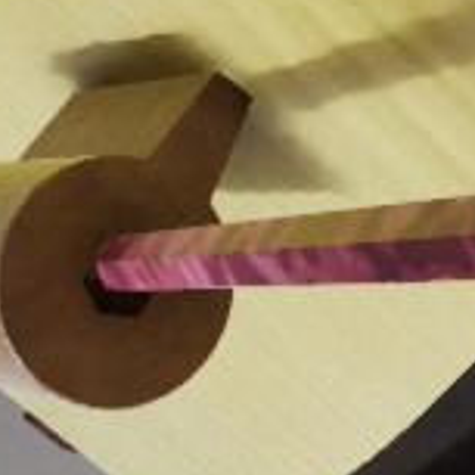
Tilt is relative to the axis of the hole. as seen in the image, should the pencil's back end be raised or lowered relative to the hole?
it should be lowered.
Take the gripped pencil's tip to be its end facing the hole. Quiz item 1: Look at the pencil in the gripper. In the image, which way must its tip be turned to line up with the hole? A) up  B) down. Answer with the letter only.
A
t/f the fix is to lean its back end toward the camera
false
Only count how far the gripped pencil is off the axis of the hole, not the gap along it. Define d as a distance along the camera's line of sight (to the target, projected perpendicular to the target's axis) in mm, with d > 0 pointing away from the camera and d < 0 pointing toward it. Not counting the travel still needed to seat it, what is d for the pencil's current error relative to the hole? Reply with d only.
-1.2
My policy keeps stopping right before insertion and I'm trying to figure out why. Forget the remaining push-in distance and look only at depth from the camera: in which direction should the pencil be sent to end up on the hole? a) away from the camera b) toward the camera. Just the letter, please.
a
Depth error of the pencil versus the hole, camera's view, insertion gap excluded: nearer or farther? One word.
nearer
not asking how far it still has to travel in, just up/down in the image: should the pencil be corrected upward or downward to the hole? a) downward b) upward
a
